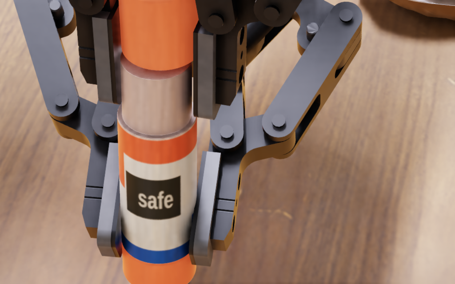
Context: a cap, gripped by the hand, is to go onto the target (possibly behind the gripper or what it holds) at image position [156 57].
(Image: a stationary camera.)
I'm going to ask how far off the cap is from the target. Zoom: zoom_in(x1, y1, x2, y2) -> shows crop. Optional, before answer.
zoom_in(70, 0, 230, 160)
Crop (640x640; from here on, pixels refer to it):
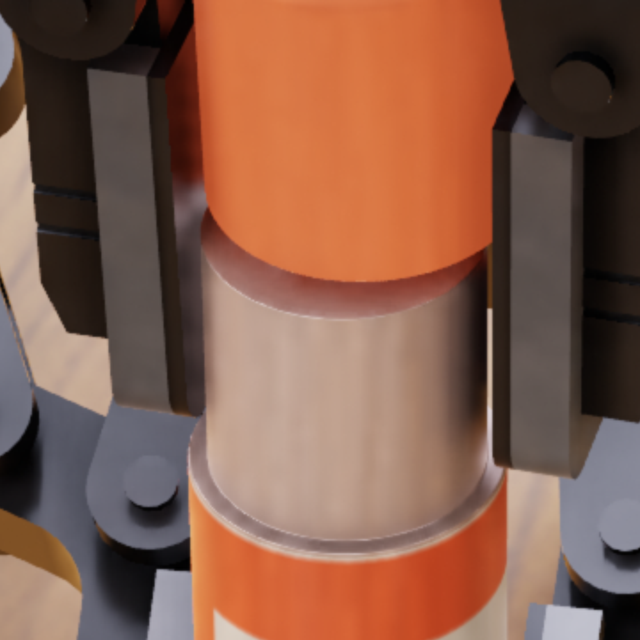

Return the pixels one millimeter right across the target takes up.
12.1

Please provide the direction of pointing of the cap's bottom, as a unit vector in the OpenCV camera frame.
[0.01, 0.75, 0.67]

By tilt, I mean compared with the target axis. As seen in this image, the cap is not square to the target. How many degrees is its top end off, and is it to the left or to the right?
2 degrees, to the left

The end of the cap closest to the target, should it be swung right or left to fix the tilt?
It should be swung left.

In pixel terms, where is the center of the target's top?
x=344, y=229

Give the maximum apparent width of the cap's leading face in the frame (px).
325 px

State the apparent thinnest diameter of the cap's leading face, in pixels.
202 px

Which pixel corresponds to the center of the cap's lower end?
x=367, y=179

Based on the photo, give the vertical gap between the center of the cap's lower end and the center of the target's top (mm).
2.8 mm

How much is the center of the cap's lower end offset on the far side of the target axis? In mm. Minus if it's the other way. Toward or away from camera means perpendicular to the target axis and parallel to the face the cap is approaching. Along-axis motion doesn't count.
3.1

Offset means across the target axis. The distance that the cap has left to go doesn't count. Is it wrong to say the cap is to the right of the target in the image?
No
